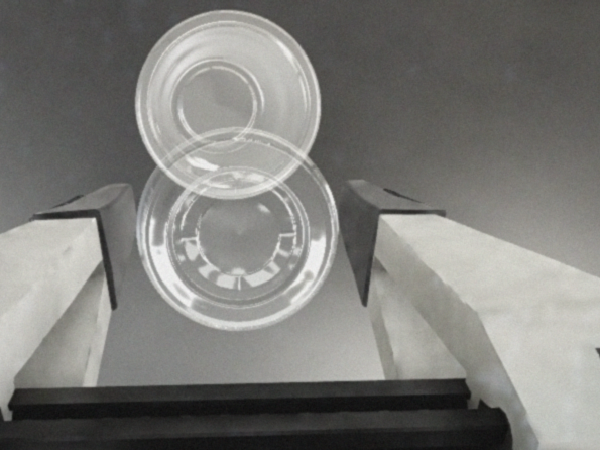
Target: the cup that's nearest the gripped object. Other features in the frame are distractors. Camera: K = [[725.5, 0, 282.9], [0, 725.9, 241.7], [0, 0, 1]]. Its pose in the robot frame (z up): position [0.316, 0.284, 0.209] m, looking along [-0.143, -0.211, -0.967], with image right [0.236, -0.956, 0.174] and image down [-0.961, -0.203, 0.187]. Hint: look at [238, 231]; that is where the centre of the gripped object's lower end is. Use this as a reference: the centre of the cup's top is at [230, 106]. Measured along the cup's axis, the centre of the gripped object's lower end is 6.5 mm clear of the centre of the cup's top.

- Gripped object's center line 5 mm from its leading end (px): [238, 235]
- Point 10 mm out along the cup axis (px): [235, 107]
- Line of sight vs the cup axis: 6°
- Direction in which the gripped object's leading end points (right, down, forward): [-0.06, -0.19, 0.98]
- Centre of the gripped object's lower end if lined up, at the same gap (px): [233, 107]
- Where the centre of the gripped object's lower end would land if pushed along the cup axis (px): [235, 226]

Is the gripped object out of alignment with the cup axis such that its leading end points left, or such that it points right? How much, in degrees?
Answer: 7° right

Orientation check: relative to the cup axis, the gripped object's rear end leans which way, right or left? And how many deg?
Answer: 7° left

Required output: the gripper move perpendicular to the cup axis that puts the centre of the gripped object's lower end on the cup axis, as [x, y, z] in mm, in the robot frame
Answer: [27.7, 7.6, 0.0]

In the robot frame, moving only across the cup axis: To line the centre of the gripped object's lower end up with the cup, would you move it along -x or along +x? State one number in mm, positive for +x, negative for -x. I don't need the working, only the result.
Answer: 27.7

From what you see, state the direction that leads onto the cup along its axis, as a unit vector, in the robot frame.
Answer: [0.00, 0.00, -1.00]

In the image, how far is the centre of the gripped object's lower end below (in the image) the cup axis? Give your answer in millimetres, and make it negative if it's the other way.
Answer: 28.7

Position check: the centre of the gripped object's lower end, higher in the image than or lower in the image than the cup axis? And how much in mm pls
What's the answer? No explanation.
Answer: 28.7 mm lower
